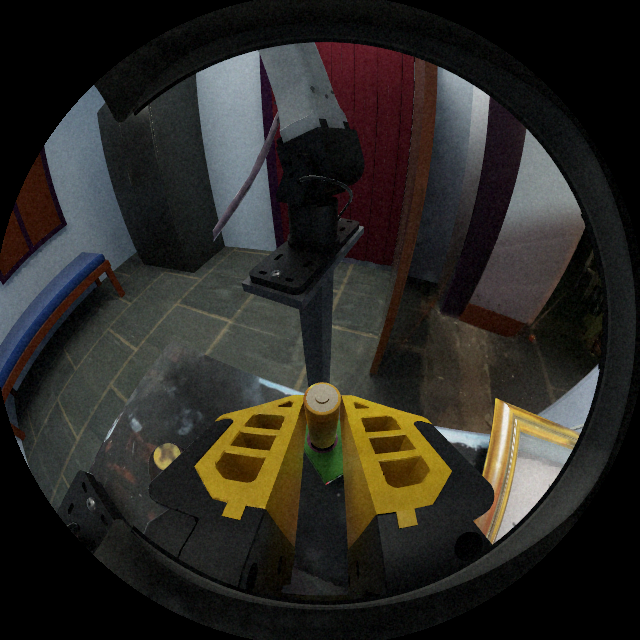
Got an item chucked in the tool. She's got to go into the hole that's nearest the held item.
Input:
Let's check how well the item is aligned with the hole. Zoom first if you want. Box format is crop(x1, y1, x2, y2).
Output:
crop(280, 370, 380, 470)
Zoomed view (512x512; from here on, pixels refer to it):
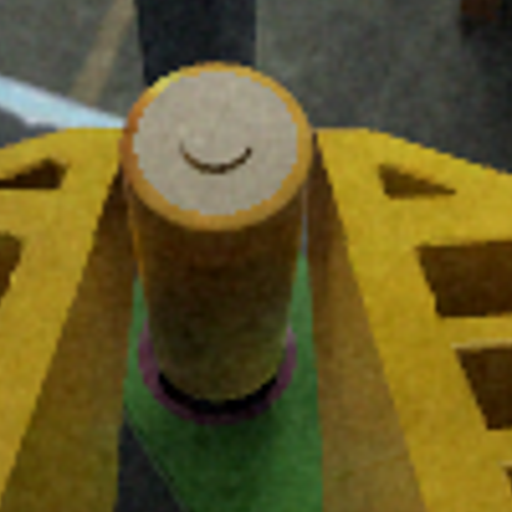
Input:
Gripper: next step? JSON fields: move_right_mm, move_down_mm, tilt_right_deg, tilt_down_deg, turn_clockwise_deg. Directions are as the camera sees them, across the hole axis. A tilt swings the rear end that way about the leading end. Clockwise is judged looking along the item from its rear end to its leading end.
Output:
{"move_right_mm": -0.2, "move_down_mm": 0.1, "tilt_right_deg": 0, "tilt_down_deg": 4, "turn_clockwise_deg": 0}
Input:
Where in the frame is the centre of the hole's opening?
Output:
[216, 351]
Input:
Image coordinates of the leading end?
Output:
[218, 341]
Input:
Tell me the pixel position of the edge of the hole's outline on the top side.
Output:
[216, 288]
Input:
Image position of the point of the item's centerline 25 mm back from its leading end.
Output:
[217, 260]
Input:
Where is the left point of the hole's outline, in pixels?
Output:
[148, 351]
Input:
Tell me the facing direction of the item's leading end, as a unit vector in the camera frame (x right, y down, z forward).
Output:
[0.01, 0.73, 0.68]
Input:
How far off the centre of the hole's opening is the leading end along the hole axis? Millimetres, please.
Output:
Can't tell exactly from nearly end-on: about 0 to 10 mm. A side view would help.
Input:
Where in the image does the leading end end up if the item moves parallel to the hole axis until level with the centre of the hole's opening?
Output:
[219, 350]
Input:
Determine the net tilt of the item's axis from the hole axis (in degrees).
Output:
4
